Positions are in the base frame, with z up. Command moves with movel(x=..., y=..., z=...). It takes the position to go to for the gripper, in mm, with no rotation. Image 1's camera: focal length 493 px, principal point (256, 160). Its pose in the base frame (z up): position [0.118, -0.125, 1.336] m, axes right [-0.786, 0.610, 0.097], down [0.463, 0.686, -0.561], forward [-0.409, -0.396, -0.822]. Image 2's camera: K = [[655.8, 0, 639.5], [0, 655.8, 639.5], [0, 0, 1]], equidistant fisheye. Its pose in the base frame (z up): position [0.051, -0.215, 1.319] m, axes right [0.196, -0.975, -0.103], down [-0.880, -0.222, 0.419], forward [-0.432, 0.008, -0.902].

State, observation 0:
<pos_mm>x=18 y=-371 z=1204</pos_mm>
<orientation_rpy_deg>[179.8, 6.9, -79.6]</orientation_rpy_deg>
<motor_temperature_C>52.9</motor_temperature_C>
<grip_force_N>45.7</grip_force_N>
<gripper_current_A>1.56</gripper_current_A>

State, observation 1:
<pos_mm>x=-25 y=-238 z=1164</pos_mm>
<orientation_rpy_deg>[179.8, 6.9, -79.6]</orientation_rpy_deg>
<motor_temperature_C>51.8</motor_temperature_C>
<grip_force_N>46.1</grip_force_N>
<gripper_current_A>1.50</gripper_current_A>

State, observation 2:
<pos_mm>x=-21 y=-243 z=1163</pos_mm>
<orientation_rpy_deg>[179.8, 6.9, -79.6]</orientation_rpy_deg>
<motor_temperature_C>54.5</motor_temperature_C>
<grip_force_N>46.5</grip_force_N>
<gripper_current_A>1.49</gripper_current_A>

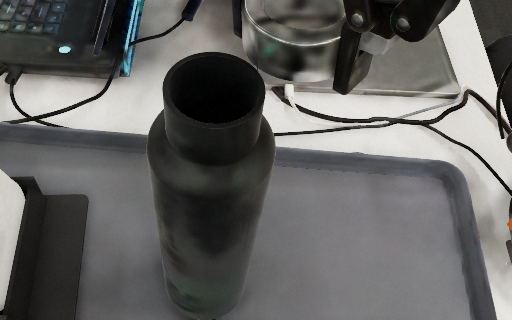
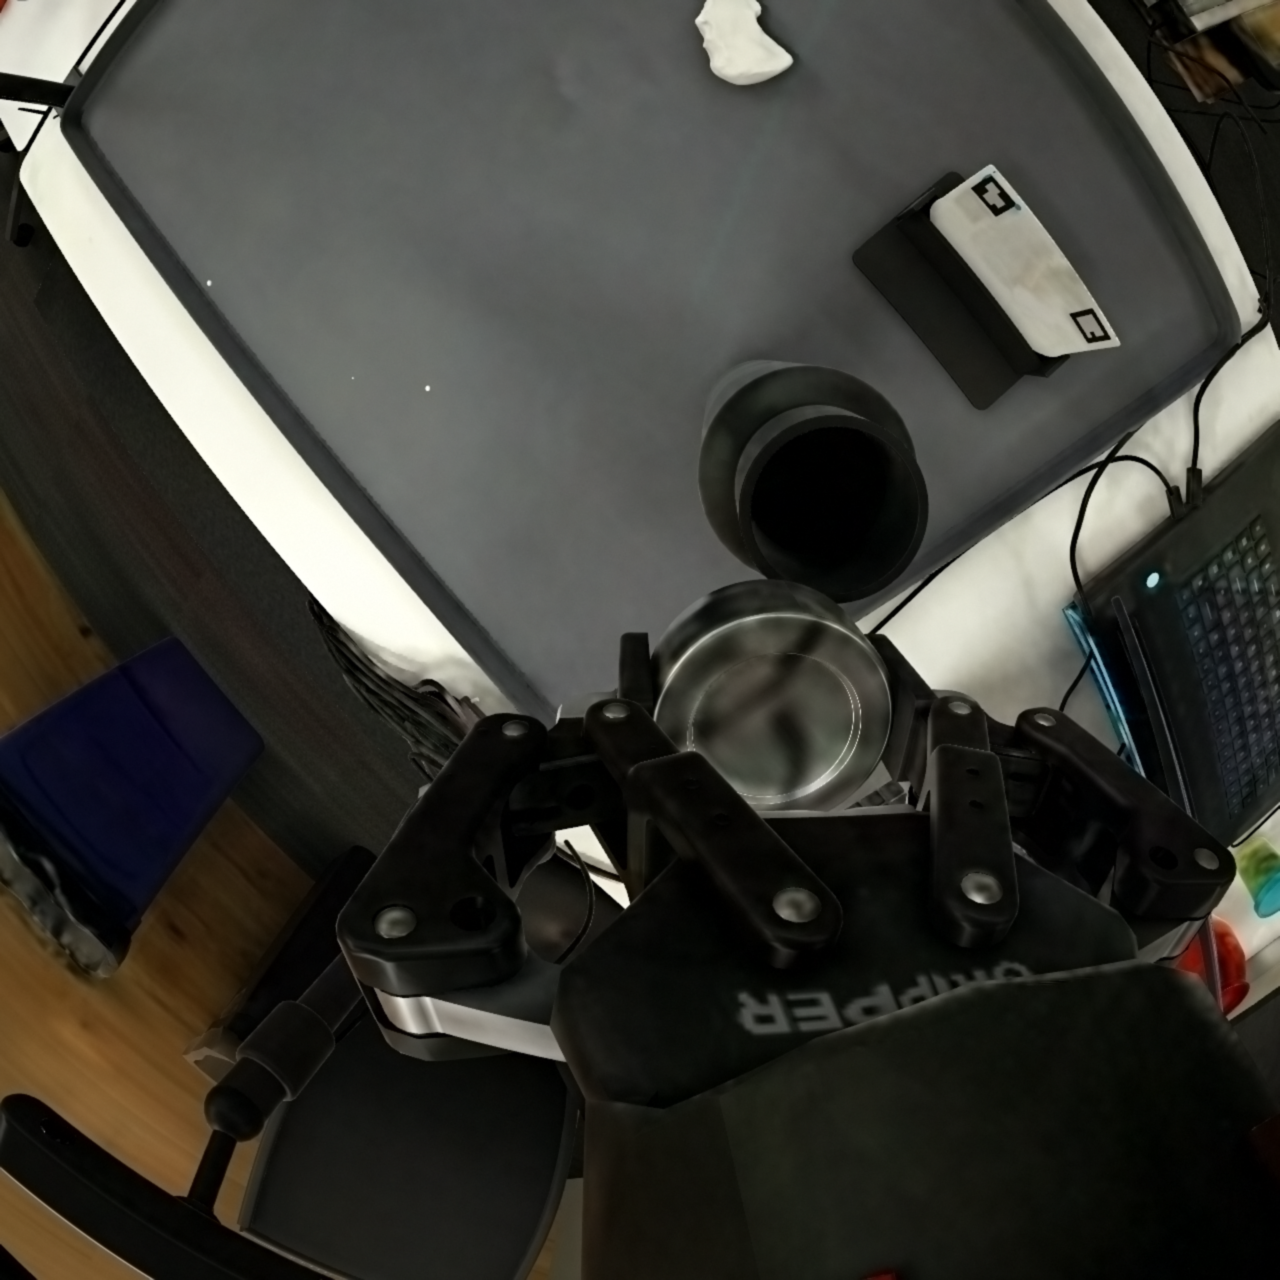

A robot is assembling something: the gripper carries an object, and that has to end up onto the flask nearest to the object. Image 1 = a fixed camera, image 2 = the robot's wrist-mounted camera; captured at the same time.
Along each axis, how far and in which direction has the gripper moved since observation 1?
x=4 y=-5 z=-1

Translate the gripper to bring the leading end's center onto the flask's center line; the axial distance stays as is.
movel(x=24, y=-252, z=1163)
